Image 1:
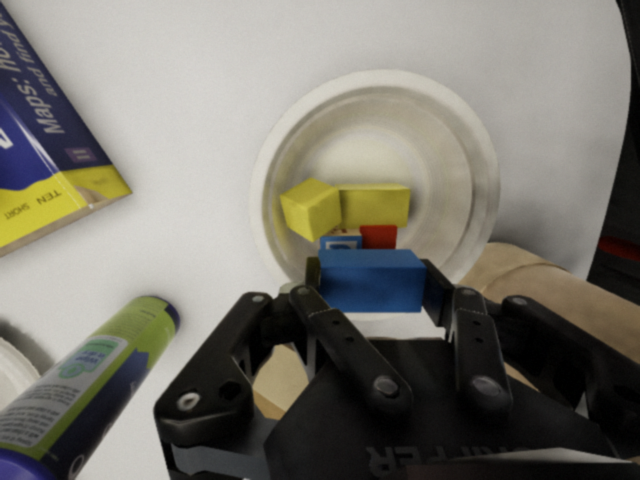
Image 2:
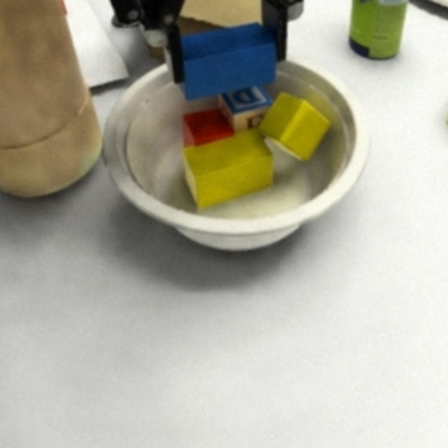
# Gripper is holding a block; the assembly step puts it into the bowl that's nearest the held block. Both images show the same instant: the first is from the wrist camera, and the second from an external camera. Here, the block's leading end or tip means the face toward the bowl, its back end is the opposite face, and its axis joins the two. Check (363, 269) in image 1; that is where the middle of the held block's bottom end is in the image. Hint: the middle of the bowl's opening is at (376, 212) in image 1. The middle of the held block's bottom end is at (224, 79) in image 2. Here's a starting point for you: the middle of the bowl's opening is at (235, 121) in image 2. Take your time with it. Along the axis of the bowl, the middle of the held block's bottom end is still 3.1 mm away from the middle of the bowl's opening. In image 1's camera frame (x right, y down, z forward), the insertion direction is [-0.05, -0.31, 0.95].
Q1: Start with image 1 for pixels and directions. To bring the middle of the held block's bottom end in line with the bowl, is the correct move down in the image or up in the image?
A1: Up
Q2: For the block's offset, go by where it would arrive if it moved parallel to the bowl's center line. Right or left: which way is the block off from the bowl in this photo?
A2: It's off to the left.
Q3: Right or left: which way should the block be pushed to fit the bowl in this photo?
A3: It should be pushed to the right.
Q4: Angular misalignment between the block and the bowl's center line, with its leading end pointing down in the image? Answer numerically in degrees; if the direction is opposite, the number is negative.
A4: 0
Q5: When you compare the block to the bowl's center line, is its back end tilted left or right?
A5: Left
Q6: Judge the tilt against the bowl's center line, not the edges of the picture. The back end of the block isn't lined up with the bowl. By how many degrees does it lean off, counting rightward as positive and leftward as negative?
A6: -3°
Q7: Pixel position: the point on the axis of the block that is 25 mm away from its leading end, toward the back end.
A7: (370, 287)
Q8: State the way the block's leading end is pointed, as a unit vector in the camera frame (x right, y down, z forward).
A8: [0.00, -0.32, 0.95]
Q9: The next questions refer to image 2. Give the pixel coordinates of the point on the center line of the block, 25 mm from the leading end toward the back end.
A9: (223, 45)
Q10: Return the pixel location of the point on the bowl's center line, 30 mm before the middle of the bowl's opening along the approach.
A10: (233, 79)
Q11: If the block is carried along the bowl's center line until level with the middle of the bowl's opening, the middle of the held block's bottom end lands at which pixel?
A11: (224, 83)
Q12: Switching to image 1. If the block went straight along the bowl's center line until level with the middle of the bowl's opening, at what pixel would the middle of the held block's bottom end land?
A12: (362, 267)
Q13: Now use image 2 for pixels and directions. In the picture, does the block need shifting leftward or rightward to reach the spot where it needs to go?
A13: It needs shifting rightward.
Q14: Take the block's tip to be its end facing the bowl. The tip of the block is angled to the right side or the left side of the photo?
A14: It is angled to the left side.
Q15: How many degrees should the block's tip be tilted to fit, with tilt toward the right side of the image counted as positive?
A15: 3°
